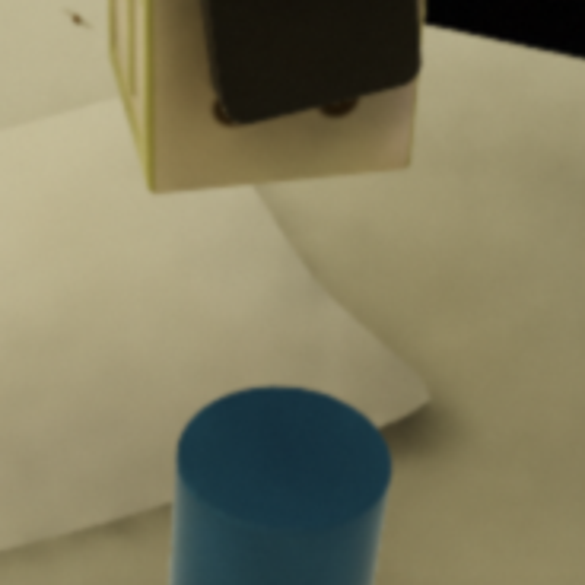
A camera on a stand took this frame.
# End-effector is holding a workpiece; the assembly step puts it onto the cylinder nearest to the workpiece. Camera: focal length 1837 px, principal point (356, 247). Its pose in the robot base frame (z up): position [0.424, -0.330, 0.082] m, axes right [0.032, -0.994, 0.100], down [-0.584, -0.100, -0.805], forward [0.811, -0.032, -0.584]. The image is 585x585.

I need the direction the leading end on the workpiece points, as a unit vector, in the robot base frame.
[0.01, -0.02, -1.00]
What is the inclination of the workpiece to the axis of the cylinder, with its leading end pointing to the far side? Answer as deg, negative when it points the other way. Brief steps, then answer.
If it were straight, the workpiece would be seen about 58° from end-on
It's seen about 57° from end-on
Its upper end leans 58 - 57 = 1° to the near side, so its leading end points to the far side
So: 1
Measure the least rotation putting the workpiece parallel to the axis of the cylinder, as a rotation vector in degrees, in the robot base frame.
[1, 1, 0]
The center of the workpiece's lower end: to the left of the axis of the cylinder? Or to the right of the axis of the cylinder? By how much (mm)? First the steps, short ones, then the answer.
Leading end at (254, 114), cylinder at (285, 454)
Gap along the axis ≈ 51.0 mm
Pushed straight on, it lands at (229, 437)
Its miss has a component of 57.2 px left
Scale that way ≈ 7.5 px/mm
Offset = 57.2 / 7.5 = 7.6 mm
So: left, 7.6 mm
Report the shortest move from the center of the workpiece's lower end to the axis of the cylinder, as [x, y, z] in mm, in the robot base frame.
[-2.2, -7.7, 0.0]
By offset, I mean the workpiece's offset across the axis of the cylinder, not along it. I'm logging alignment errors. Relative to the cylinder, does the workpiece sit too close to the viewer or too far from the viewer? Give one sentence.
It sits too far from the viewer.
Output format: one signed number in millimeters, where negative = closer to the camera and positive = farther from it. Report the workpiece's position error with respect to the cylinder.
2.3
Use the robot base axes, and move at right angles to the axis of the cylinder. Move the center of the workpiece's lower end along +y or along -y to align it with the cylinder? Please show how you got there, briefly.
Move right ≈ 7.6 mm, along [0.01, -1.00, 0.00]
Move to the far side ≈ -2.3 mm, along [1.00, 0.01, 0.00]
y: 7.6 × -1.0 + -2.3 × 0.01 = -7.6 mm
So: -y
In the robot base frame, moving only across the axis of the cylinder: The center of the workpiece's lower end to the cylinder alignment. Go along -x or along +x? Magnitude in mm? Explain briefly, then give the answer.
Move right ≈ 7.6 mm, along [0.01, -1.00, 0.00]
Move to the far side ≈ -2.3 mm, along [1.00, 0.01, 0.00]
x: 7.6 × 0.01 + -2.3 × 1.0 = -2.2 mm
So: -x, 2.2 mm
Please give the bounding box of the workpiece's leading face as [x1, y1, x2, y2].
[103, 41, 416, 198]
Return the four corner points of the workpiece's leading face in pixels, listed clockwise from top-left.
(103, 60), (346, 41), (416, 172), (149, 198)
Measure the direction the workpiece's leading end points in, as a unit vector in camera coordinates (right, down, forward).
[-0.08, 0.80, 0.60]
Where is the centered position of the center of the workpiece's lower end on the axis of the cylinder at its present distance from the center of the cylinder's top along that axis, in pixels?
(318, 131)
